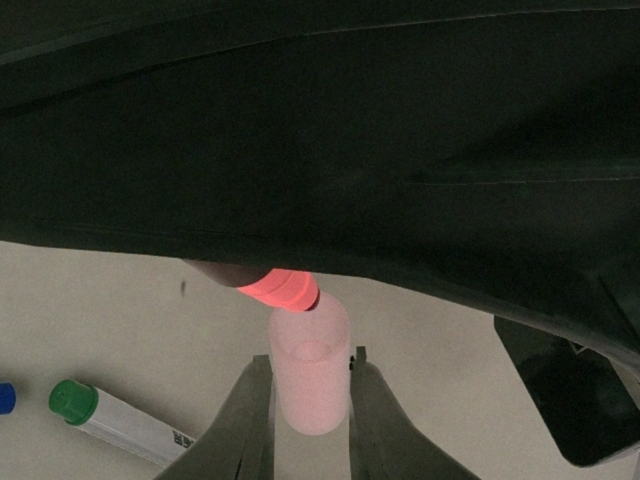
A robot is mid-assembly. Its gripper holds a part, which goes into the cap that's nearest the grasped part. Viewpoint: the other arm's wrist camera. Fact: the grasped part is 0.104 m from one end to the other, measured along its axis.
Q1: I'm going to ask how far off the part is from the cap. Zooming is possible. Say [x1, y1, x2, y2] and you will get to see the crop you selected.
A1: [210, 220, 400, 410]
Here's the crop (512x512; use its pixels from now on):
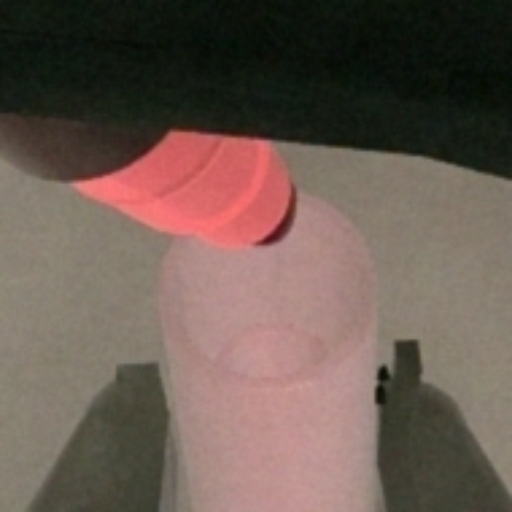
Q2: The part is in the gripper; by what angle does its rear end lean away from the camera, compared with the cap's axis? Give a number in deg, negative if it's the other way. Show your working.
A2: Leading end at (278, 225)
10 mm back along its center line: (218, 172)
If it were straight, that would be at (274, 146)
The difference has a component of 18.2 px nearer to the camera
At about 17.52 px/mm, that's 18.2 / 17.52 = 1.0 mm
Its rear end leans asin(1.0 / 10) = 6° that way, so its leading end points further from the camera
Answer: -6
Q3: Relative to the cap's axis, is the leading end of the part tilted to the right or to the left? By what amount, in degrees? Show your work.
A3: Leading end at (278, 225)
10 mm back along its center line: (218, 172)
If it were straight, that would be at (274, 146)
The difference has a component of 57.8 px to the left
At about 19.47 px/mm, that's 57.8 / 19.47 = 3.0 mm
Its rear end leans asin(3.0 / 10) = 17° that way, so its leading end points to the right
Answer: right, 17 degrees
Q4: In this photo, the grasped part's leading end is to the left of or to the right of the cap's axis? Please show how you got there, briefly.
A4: Leading end at (278, 225), cap at (267, 286)
Gap along the axis ≈ 3.8 mm
Pushed straight in, it lands at (279, 252)
Its miss has a component of 14.1 px to the right
Scale that way ≈ 17.46 px/mm
Offset = 14.1 / 17.46 = 0.8 mm
Answer: right
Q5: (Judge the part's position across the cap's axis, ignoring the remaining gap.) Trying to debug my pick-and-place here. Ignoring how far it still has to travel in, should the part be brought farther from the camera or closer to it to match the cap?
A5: Closer
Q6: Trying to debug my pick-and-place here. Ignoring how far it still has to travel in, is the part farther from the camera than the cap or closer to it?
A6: Farther
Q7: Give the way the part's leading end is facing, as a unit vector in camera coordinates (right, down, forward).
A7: [0.30, 0.35, 0.89]
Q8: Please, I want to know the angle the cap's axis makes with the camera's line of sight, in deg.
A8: 22 degrees
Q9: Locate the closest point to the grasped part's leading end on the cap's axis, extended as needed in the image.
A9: (266, 260)
